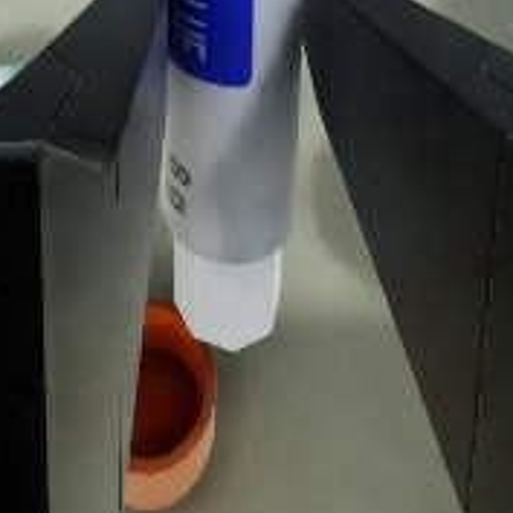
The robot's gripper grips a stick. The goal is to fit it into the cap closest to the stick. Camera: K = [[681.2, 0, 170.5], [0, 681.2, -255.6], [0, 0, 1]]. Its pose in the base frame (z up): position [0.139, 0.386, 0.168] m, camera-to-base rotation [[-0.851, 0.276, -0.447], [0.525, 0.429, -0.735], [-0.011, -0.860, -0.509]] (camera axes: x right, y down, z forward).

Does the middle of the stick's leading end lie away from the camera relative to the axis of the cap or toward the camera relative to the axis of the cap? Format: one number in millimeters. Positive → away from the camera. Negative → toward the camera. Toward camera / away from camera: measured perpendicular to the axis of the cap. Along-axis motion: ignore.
7.8
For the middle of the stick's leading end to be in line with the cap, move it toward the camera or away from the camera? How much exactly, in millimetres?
7.8 mm toward
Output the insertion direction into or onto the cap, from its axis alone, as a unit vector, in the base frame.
[0.00, 0.00, -1.00]
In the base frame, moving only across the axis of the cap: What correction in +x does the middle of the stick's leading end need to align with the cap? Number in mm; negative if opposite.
14.7
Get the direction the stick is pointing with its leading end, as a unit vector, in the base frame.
[0.21, 0.30, -0.93]
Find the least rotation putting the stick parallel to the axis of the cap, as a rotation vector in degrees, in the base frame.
[-18, 12, 0]
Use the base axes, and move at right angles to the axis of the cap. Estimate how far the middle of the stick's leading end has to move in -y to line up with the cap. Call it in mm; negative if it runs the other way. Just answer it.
0.3
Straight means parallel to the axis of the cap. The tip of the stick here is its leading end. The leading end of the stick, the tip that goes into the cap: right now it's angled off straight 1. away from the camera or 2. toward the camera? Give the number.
2
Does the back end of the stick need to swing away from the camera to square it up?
No
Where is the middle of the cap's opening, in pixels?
(148, 377)
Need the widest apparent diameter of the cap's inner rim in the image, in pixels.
153
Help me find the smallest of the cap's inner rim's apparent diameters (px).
117
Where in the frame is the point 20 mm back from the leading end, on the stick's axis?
(229, 187)
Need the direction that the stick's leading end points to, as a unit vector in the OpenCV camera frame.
[-0.01, 0.99, 0.16]
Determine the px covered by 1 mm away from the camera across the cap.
8.3
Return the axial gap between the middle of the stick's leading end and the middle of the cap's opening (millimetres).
7.9
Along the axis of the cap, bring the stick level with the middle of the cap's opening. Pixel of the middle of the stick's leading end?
(225, 318)
